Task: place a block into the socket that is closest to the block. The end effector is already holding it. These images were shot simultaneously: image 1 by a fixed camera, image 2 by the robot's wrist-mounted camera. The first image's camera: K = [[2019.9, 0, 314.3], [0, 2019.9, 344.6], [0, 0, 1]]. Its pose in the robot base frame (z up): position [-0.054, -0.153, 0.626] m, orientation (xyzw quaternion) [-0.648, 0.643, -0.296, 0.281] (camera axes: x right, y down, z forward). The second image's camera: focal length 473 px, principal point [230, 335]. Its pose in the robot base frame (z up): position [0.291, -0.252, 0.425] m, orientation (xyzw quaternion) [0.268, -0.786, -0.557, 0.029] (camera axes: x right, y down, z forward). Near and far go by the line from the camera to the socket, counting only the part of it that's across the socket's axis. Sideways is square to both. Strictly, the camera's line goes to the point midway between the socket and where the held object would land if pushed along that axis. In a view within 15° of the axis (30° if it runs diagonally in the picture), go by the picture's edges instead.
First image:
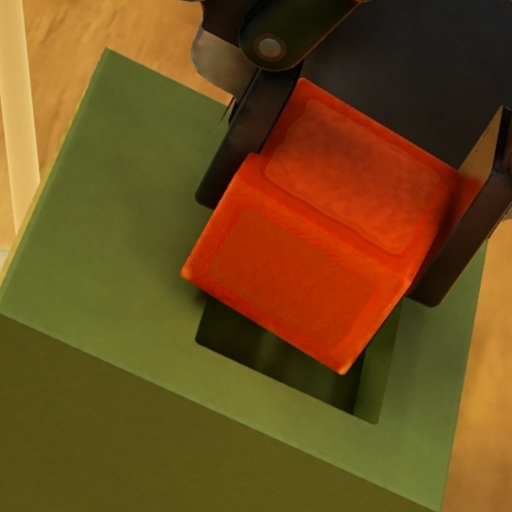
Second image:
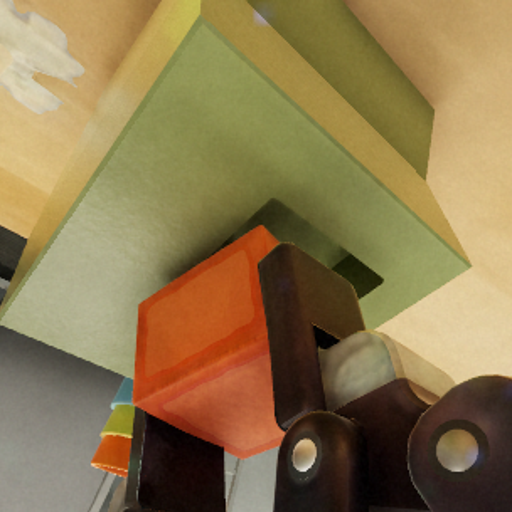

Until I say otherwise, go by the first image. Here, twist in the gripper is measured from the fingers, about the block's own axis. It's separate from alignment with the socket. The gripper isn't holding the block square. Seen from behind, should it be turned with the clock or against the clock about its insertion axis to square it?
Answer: It should be turned against the clock.

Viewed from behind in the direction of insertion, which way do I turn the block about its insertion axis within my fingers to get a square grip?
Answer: Anticlockwise

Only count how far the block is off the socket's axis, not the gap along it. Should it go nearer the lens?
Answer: Yes

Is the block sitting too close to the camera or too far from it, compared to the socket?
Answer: Too far

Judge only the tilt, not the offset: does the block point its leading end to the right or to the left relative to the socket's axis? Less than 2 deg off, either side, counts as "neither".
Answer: neither

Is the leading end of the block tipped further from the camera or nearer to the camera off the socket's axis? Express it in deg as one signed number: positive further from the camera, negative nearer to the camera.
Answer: 3

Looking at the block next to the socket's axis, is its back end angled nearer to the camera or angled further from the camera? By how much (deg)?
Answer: nearer, 3 deg

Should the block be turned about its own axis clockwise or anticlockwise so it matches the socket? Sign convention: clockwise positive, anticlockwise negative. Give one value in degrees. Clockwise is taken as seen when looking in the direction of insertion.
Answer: -10

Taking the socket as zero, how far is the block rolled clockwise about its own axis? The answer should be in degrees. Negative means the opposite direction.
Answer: 10

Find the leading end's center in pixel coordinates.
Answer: [295, 268]

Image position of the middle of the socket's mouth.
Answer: [304, 315]

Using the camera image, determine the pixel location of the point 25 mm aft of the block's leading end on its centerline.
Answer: [347, 186]

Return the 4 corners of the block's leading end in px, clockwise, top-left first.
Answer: [251, 165], [406, 261], [343, 378], [177, 276]

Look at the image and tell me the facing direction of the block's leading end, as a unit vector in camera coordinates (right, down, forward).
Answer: [-0.39, 0.59, 0.71]

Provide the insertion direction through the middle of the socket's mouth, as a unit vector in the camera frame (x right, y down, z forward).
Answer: [-0.42, 0.62, 0.67]

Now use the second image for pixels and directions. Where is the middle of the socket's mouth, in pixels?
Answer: [275, 289]

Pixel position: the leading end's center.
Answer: [245, 306]

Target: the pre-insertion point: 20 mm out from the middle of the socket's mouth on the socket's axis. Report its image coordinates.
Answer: [282, 350]

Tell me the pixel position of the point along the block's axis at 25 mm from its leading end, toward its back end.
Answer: [254, 393]

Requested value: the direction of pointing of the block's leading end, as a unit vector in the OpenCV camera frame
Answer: [-0.05, -0.78, 0.62]

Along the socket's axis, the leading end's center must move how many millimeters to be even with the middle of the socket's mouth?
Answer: 5.4 mm

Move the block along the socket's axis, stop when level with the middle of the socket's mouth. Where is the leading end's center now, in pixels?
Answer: [245, 291]

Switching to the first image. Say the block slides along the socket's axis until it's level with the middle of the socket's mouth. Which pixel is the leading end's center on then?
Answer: [284, 286]
